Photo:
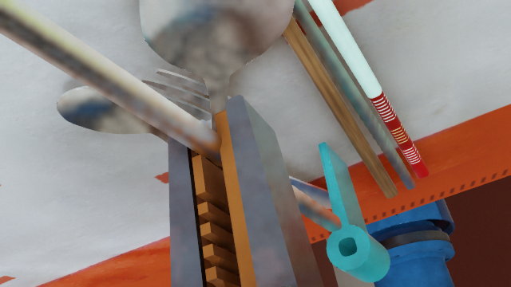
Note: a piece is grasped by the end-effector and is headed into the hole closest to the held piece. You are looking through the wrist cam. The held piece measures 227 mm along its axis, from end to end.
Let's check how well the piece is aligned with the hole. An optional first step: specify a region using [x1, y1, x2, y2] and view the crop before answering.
[310, 170, 420, 280]
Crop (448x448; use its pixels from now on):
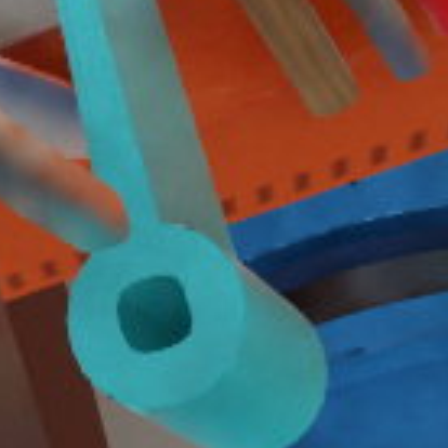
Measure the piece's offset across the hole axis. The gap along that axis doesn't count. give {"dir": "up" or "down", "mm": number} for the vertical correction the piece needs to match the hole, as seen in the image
{"dir": "down", "mm": 3}
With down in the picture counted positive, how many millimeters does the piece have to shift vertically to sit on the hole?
3 mm
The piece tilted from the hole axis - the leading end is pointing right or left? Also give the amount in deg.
left, 6°
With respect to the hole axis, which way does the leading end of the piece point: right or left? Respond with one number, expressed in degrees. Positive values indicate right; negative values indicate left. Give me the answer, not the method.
-6
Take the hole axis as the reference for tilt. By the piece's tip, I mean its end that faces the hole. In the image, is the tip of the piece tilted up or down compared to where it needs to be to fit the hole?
up
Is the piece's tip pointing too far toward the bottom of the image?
No
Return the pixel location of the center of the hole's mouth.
(154, 313)
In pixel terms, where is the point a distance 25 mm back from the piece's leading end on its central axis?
(20, 170)
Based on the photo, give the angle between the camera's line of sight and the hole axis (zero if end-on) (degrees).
23°
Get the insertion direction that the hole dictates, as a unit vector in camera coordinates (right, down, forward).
[0.49, 0.39, 0.78]
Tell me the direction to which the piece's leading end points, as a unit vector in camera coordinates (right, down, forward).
[0.39, 0.31, 0.87]
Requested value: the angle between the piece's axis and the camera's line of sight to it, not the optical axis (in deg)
17°
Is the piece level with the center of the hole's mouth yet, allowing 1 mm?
no
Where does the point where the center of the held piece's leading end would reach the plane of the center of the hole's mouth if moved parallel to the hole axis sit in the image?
(179, 280)
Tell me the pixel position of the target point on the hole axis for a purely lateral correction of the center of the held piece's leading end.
(73, 259)
